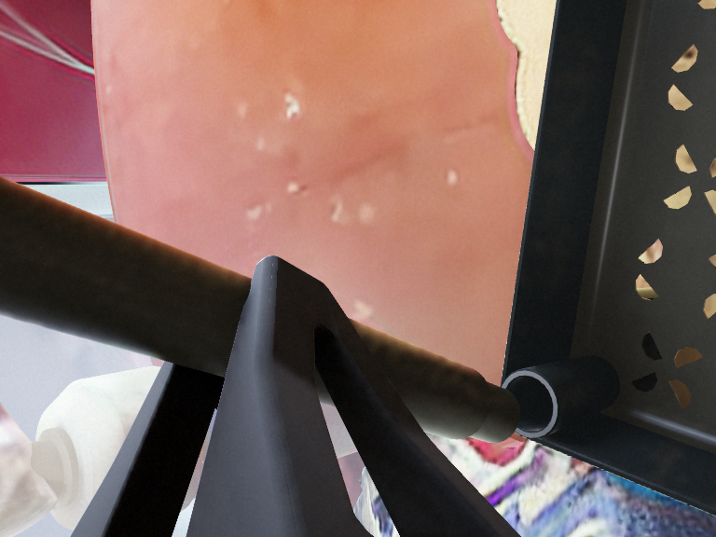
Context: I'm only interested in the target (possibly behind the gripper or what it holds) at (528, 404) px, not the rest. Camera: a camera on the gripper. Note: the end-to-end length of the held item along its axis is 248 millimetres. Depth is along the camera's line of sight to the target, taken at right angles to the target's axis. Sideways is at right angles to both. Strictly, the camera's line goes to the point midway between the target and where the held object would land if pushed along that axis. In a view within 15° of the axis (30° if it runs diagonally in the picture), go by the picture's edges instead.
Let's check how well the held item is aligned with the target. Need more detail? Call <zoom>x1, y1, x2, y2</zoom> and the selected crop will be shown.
<zoom>390, 300, 600, 510</zoom>
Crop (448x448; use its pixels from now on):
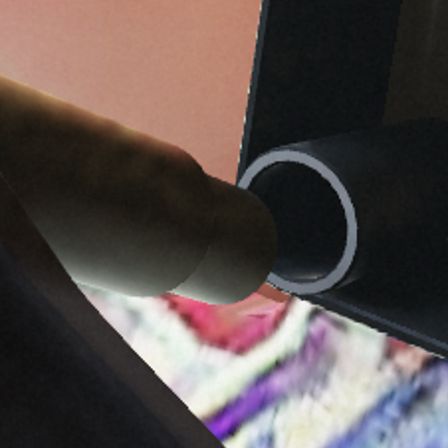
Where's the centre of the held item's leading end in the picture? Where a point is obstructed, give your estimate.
[226, 245]
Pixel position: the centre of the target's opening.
[294, 222]
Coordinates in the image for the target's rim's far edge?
[248, 237]
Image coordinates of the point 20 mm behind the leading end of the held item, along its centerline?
[133, 214]
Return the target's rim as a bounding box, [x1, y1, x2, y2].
[245, 163, 345, 281]
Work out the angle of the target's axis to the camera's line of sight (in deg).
35
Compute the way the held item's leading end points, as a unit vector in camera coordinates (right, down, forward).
[0.61, 0.30, 0.73]
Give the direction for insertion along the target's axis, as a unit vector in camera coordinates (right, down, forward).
[0.70, -0.06, 0.71]
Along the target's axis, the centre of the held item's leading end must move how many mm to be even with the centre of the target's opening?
13.4 mm
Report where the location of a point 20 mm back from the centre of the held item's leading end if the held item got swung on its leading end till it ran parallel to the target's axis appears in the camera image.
[116, 281]
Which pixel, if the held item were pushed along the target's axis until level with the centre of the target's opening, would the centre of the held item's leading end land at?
[291, 224]
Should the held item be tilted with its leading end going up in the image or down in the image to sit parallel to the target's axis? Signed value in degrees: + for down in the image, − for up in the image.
-18
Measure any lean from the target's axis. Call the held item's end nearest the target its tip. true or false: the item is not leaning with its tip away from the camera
false
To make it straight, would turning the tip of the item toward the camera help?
Yes
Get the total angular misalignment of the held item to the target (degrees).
21
